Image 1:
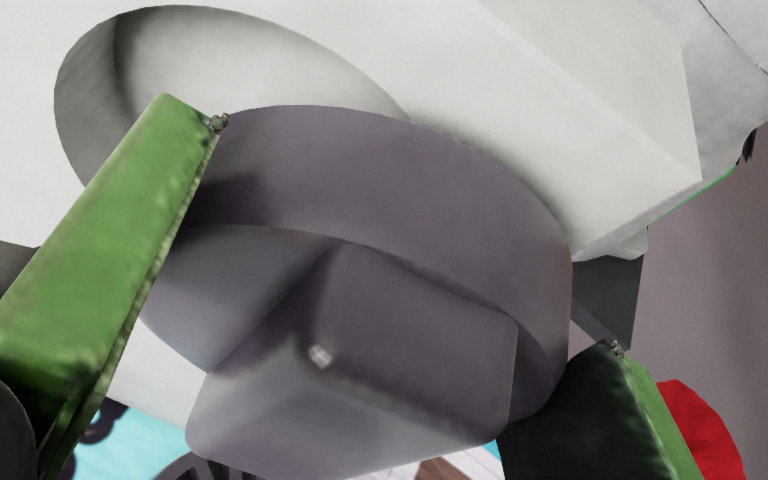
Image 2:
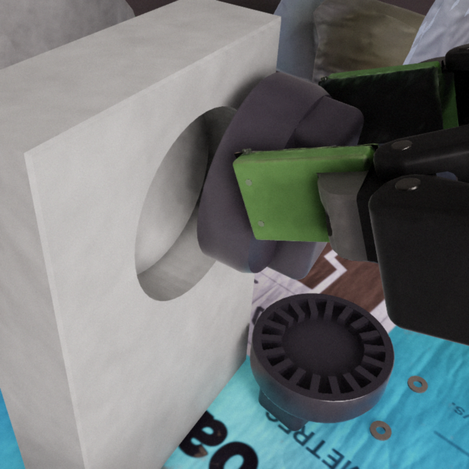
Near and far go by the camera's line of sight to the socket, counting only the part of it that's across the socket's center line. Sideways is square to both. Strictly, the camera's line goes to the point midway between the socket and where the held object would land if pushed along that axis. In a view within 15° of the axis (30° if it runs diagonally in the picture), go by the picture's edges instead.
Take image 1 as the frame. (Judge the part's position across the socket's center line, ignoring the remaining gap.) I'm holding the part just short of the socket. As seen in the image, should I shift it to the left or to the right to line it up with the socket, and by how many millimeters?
To the left, 19 mm
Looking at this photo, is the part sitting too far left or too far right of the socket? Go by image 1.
It's sitting too far right.
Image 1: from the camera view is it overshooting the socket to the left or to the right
to the right
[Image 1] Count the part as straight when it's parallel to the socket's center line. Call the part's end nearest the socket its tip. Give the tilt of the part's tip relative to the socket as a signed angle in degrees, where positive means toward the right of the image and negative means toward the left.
-2°
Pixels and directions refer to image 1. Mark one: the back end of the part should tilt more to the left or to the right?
left
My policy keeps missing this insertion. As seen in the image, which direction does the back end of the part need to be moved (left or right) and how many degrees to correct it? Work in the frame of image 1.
Left, 2 degrees
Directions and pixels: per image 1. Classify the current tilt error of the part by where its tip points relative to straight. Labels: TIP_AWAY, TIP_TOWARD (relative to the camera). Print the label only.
TIP_TOWARD
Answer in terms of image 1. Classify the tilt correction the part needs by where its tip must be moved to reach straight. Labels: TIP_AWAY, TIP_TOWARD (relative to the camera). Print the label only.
TIP_AWAY
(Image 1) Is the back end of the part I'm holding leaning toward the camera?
No.
